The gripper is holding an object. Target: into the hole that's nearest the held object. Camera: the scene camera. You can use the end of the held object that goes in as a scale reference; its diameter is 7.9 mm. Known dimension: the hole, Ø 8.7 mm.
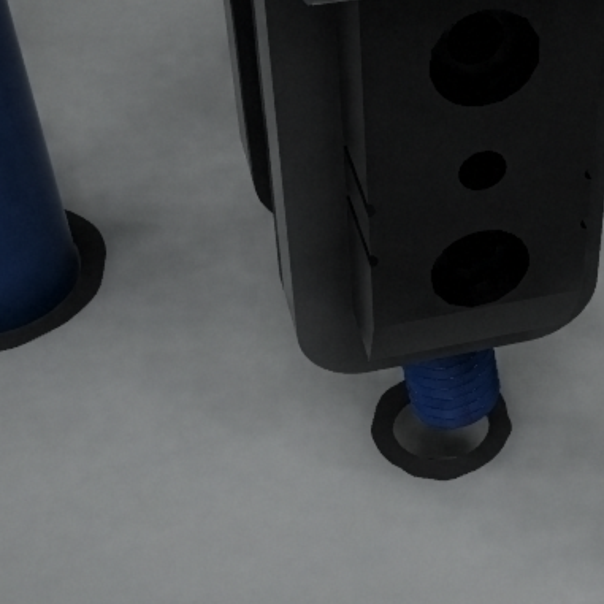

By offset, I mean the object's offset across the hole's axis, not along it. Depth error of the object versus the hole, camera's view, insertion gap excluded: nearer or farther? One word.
nearer

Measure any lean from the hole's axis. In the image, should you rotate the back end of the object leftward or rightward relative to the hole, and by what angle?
Rightward, 6°

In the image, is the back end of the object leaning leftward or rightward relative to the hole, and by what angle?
Leftward, 6°

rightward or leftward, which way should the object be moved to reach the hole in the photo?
leftward
